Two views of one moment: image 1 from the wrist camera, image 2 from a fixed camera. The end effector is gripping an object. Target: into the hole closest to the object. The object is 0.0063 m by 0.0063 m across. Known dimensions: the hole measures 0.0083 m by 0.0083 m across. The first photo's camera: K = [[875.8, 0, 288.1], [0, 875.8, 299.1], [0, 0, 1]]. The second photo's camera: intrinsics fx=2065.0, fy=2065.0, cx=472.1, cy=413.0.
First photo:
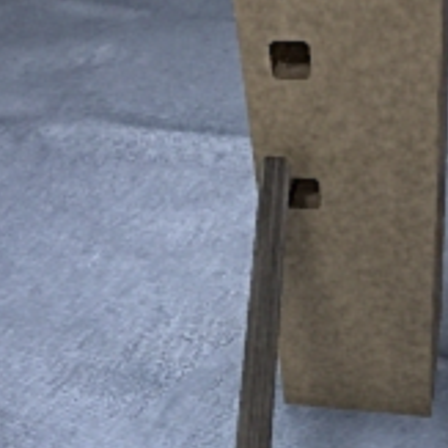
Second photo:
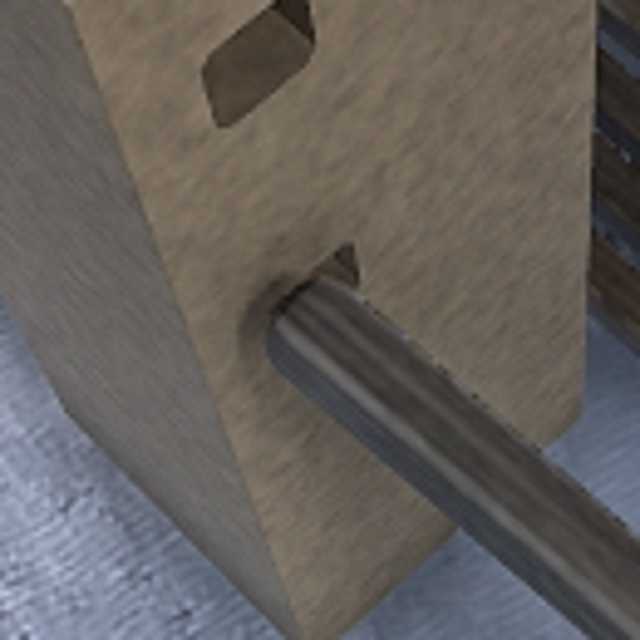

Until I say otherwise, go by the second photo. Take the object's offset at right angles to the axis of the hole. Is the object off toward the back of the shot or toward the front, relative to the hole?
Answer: Toward the front
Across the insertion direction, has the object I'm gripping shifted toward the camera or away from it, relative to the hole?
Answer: It has shifted toward the camera.
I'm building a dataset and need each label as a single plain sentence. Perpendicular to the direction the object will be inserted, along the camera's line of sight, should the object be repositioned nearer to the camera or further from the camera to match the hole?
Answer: It should be repositioned further from the camera.
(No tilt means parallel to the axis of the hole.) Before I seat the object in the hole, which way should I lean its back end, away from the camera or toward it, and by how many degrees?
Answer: Toward the camera, by 17 degrees.
